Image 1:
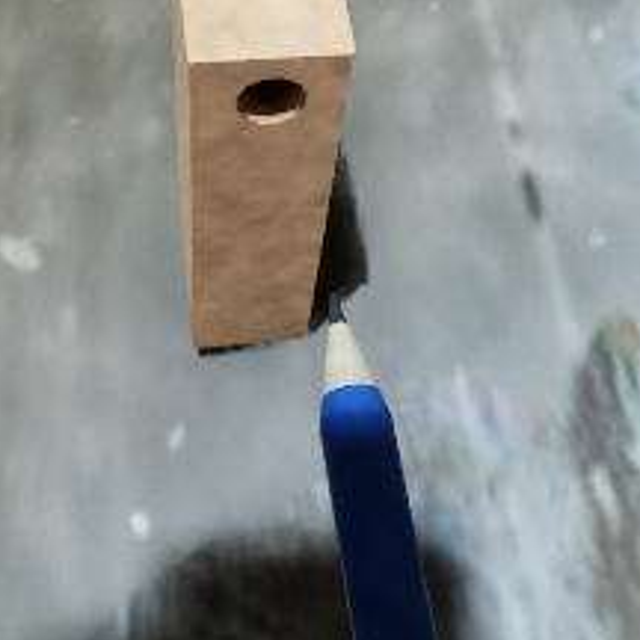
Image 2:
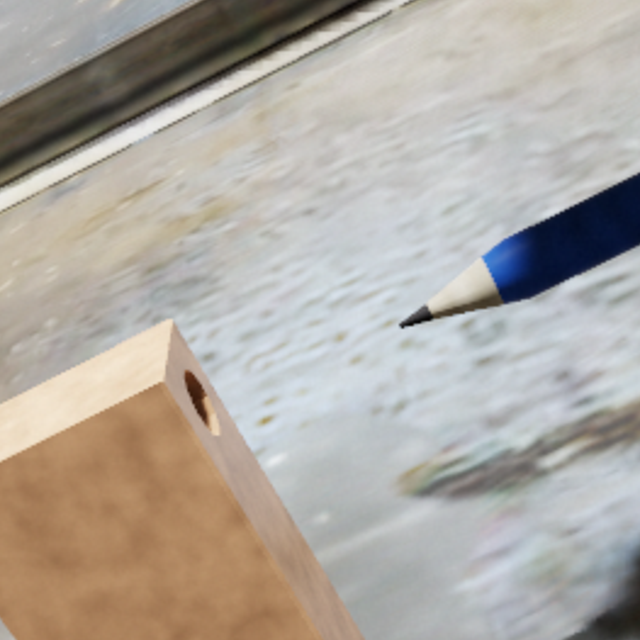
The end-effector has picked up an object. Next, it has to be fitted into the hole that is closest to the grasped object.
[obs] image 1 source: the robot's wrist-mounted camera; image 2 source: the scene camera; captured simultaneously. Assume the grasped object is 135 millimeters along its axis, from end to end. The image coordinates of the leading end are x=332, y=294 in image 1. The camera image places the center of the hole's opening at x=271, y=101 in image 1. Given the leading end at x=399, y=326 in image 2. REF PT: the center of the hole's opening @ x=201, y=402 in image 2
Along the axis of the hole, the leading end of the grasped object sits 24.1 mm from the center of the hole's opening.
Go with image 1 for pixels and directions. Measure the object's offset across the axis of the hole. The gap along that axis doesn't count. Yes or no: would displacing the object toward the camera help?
Yes
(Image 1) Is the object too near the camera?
No
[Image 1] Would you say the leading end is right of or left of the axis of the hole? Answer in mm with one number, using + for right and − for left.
3.3
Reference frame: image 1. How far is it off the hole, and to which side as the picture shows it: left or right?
3.3 mm to the right
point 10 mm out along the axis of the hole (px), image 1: x=282, y=170
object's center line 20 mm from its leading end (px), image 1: x=364, y=471
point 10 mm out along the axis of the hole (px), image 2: x=278, y=364
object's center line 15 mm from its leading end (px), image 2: x=516, y=269
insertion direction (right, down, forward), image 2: [-0.89, 0.44, 0.14]
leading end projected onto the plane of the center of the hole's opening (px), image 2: x=219, y=415
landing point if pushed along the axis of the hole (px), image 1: x=302, y=120
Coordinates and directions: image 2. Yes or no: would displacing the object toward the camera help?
Yes
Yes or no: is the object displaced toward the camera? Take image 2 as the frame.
No
